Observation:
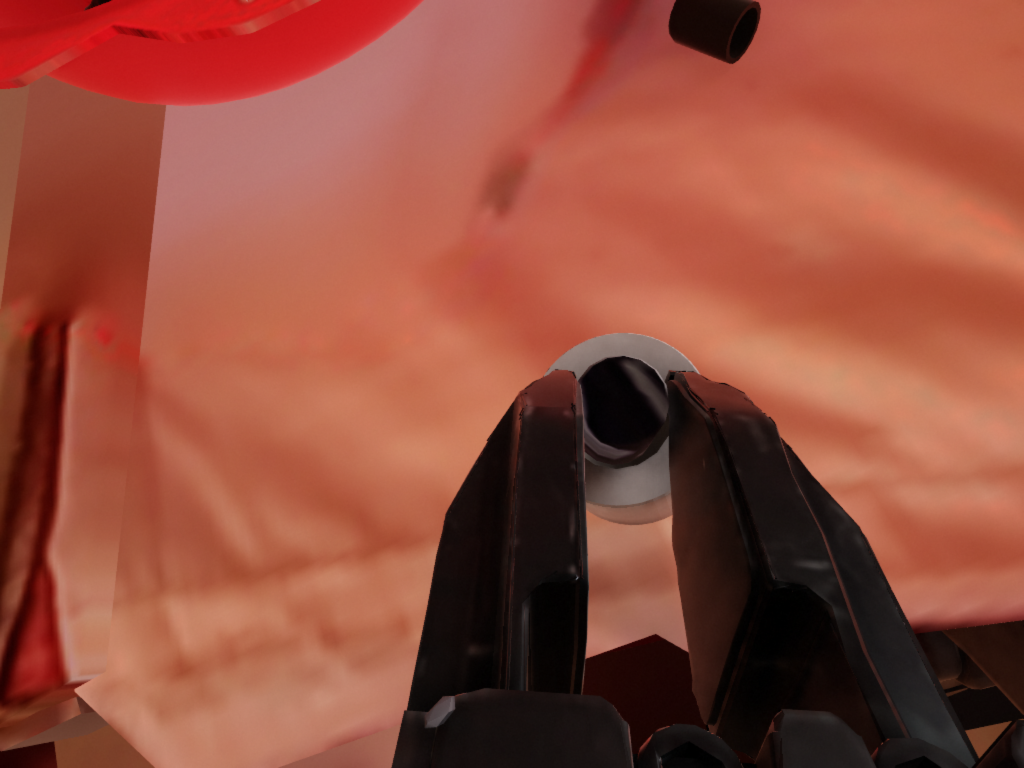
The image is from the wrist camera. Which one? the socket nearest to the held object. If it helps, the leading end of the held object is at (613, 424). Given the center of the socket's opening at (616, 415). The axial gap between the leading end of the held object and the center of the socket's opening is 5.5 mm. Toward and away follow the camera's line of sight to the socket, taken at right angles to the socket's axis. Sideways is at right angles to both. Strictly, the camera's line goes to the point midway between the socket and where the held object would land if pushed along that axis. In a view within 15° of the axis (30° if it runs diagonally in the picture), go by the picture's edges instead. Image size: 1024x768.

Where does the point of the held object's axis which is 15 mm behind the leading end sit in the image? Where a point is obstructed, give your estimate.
(620, 402)
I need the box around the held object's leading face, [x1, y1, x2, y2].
[573, 386, 654, 464]
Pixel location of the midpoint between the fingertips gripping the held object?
(617, 378)
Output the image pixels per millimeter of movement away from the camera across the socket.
5.0
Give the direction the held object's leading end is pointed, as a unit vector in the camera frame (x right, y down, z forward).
[0.08, 0.29, 0.95]
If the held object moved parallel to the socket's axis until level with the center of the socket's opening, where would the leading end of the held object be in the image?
(617, 432)
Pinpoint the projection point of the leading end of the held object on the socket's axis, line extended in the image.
(613, 406)
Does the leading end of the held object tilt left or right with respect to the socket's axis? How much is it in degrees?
Left, 9 degrees
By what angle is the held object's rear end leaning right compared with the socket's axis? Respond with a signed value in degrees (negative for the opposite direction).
9
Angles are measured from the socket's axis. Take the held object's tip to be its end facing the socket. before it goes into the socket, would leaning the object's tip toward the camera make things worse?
no
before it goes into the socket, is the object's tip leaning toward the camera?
no
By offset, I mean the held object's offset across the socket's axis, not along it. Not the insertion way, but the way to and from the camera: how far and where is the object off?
3.1 mm too close to the camera
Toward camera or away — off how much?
3.1 mm toward the camera.
